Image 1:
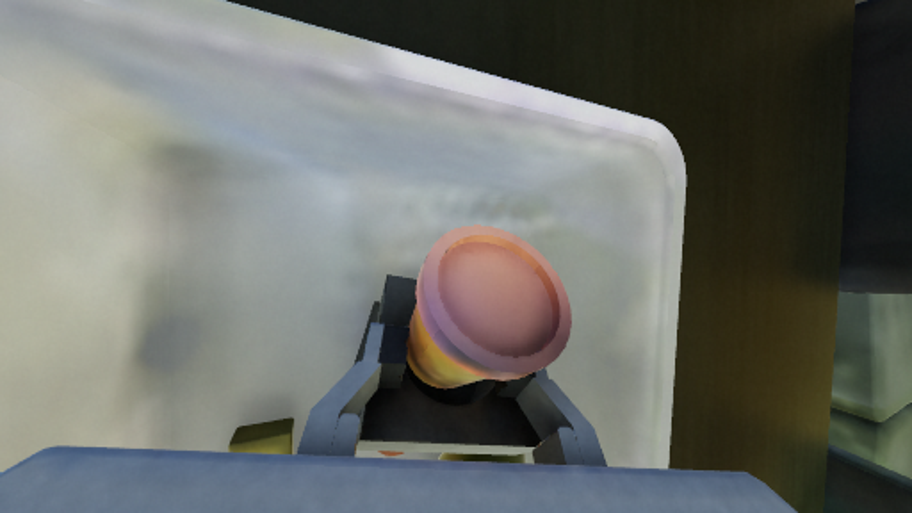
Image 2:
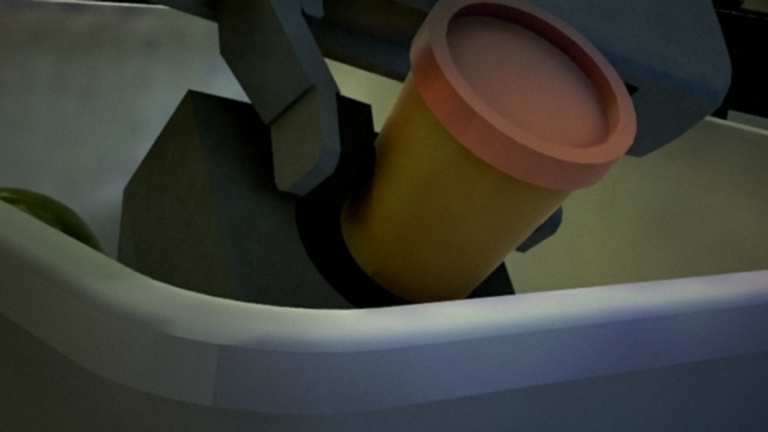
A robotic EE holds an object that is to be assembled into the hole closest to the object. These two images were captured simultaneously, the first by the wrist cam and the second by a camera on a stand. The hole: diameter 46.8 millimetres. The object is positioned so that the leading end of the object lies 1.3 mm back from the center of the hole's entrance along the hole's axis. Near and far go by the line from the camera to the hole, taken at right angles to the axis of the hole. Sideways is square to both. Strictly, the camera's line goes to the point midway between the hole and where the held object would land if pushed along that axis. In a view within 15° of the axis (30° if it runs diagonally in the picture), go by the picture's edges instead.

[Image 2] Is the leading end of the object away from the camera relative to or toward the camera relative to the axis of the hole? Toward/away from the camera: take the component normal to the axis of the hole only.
Away
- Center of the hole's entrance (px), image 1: [453, 347]
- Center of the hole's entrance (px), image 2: [388, 245]
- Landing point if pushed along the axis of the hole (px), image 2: [406, 247]
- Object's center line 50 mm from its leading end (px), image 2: [523, 90]

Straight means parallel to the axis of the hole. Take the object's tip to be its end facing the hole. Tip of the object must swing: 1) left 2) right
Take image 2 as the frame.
1
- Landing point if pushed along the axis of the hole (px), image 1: [442, 347]
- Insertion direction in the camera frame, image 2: [-0.51, 0.61, 0.61]
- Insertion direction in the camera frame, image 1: [-0.30, 0.58, 0.76]

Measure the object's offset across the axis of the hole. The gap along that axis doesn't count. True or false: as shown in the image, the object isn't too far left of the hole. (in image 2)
True

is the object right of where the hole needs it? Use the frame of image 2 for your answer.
yes
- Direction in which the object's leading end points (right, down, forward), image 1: [-0.35, 0.55, 0.76]
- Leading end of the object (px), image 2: [409, 244]
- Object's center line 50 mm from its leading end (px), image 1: [494, 294]
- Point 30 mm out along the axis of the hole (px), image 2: [460, 160]
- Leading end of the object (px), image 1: [443, 346]

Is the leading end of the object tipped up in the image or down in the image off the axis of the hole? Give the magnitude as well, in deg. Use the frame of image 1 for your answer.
Up, 1°

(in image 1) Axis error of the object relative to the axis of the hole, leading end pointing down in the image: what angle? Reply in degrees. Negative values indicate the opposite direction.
-1

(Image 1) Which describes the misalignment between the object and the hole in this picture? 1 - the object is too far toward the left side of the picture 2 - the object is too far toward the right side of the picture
1

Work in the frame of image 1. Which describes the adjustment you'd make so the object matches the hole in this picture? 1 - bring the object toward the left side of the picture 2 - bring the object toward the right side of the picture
2
